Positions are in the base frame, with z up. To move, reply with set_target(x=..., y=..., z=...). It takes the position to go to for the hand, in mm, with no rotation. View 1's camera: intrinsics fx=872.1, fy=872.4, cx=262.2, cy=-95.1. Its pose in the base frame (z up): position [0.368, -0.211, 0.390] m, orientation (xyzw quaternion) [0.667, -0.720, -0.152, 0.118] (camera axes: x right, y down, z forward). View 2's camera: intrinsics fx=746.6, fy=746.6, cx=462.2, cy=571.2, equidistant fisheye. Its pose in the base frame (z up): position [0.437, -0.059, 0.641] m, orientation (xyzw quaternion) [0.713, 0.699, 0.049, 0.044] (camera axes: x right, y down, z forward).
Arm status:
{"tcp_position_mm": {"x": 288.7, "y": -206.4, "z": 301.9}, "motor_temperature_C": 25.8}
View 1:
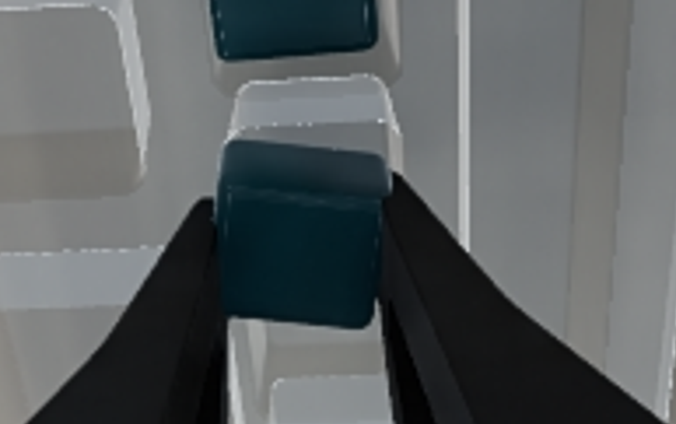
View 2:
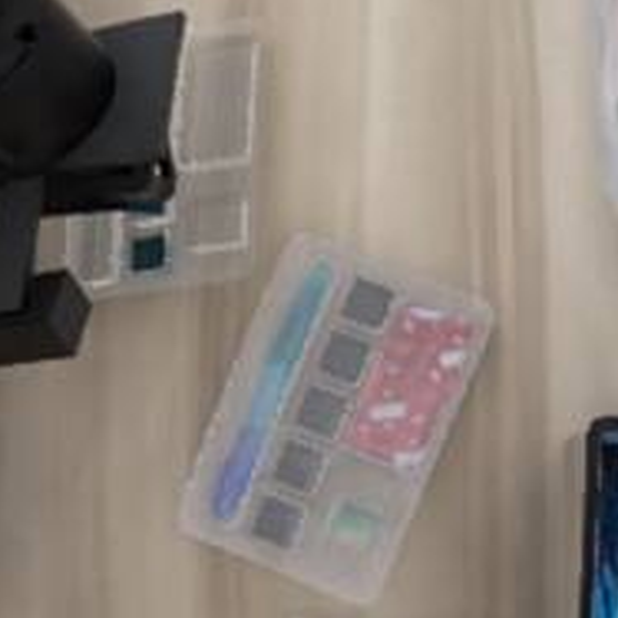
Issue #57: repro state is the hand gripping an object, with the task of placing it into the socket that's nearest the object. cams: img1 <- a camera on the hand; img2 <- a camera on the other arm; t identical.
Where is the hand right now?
{"x": 288.7, "y": -206.4, "z": 301.9}
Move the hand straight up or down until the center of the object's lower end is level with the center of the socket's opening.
set_target(x=288.7, y=-206.4, z=301.2)
